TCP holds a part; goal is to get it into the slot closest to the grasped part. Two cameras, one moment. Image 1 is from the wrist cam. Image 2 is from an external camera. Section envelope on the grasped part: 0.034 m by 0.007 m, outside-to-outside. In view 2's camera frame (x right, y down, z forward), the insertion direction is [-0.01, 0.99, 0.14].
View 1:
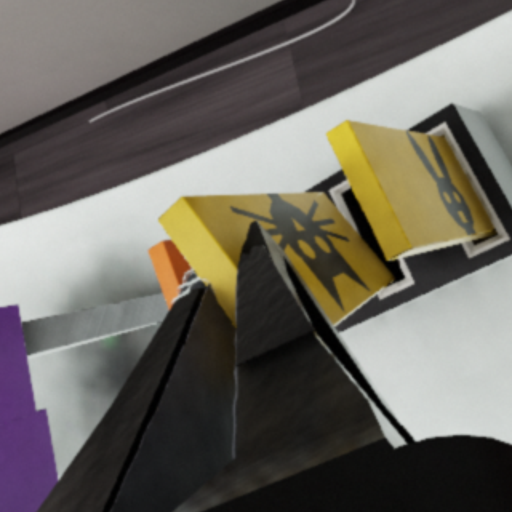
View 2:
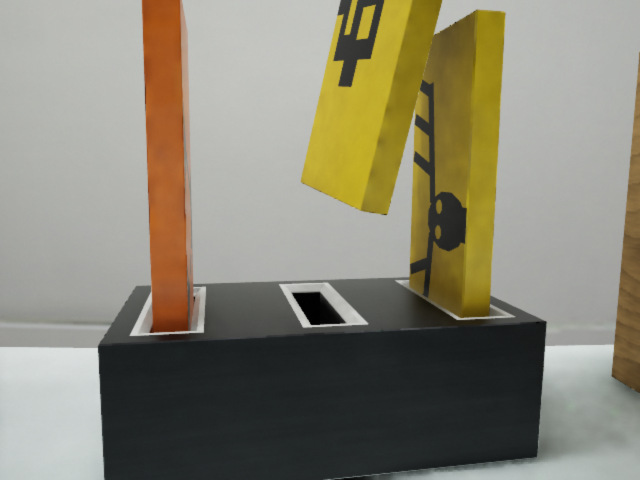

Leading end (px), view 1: (349, 240)
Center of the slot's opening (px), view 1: (370, 234)
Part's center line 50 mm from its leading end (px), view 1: (299, 257)
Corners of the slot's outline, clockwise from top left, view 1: (334, 192), (358, 179), (408, 280), (382, 292)
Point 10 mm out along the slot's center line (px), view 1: (357, 236)
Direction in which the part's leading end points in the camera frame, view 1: [0.37, 0.06, 0.93]
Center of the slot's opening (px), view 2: (317, 301)
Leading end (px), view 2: (339, 197)
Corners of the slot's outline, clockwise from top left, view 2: (285, 285), (322, 284), (358, 322), (310, 324)
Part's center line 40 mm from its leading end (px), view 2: (380, 22)
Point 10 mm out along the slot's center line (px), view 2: (317, 261)
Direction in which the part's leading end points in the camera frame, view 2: [-0.22, 0.96, 0.19]
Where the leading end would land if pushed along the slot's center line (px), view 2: (337, 303)
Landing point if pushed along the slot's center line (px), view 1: (384, 235)
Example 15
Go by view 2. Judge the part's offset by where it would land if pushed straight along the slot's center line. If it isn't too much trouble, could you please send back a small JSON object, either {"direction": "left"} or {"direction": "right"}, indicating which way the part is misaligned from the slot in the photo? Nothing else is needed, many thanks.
{"direction": "right"}
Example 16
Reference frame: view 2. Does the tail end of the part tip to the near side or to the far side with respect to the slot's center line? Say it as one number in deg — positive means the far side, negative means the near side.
-3
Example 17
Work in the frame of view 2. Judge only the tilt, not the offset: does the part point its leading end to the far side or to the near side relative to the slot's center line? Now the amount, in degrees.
Far side, 3 deg
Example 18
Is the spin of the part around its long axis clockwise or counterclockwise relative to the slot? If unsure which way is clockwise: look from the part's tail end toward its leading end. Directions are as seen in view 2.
Counterclockwise
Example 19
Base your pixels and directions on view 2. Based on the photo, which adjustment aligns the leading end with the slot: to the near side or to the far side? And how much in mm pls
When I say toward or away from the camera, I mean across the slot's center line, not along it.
Far side, 1 mm
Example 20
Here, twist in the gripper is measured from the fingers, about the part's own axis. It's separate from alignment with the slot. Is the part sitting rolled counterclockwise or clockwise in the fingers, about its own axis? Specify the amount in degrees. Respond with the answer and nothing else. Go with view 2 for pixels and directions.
Counterclockwise, 13 deg
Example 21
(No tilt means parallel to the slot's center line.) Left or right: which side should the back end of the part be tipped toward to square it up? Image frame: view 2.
Left
